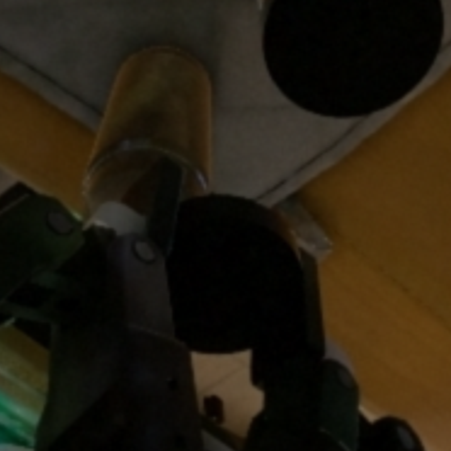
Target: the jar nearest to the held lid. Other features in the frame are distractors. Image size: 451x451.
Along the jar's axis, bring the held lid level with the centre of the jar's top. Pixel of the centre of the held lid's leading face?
[217, 221]
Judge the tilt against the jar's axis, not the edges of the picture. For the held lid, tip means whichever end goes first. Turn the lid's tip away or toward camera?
toward
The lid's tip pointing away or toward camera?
away
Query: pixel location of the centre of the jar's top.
[142, 221]
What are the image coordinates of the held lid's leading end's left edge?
[135, 259]
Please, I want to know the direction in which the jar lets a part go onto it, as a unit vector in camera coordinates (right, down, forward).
[0.00, -0.52, 0.85]
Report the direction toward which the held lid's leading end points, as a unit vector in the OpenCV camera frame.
[-0.02, -0.42, 0.91]
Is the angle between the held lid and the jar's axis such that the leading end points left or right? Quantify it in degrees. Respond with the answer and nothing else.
left, 1 degree
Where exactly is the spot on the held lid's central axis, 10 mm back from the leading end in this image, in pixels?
[219, 288]
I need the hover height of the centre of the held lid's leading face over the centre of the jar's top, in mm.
18 mm
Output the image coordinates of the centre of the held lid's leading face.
[217, 264]
